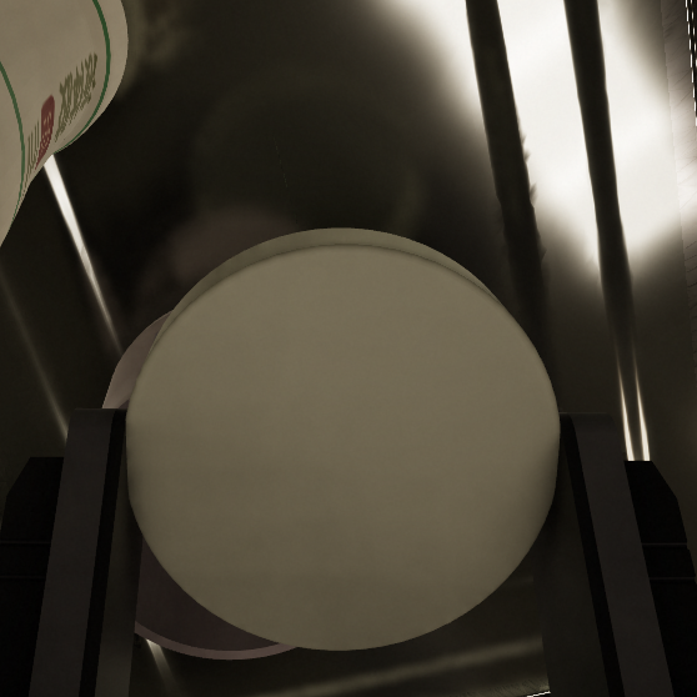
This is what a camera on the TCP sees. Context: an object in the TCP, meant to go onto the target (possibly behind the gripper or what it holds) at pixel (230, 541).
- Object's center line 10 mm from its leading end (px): [342, 457]
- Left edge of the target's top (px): [75, 545]
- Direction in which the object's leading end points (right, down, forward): [-0.01, -0.28, 0.96]
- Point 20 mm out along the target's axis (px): [224, 636]
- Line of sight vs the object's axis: 21.9°
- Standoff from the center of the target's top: 7 mm
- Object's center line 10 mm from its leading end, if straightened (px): [343, 467]
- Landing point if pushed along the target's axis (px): [334, 400]

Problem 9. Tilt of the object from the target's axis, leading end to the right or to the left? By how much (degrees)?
Right, 0.9°

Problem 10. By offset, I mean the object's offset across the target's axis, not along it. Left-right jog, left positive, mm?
15 mm

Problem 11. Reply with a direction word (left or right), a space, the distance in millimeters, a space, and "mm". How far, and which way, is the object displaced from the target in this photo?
right 15 mm

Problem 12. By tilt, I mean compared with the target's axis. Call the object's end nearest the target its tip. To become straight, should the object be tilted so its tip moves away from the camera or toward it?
It should be tilted so its tip moves toward the camera.

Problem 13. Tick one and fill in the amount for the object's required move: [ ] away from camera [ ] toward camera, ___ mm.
Away from camera, 23 mm
